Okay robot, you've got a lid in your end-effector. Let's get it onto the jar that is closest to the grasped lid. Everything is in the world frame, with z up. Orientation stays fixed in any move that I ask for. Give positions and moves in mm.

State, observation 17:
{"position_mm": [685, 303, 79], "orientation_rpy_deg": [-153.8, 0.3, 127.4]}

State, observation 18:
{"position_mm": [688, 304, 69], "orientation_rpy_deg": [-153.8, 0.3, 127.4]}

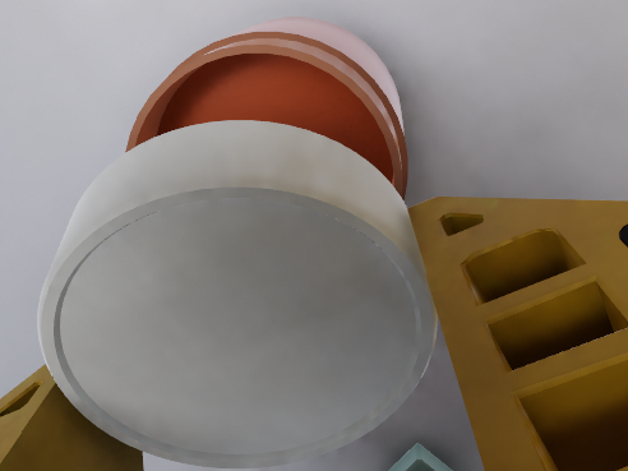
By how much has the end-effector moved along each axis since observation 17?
[3, 1, -10]
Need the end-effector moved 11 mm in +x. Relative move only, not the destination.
[11, 0, 0]
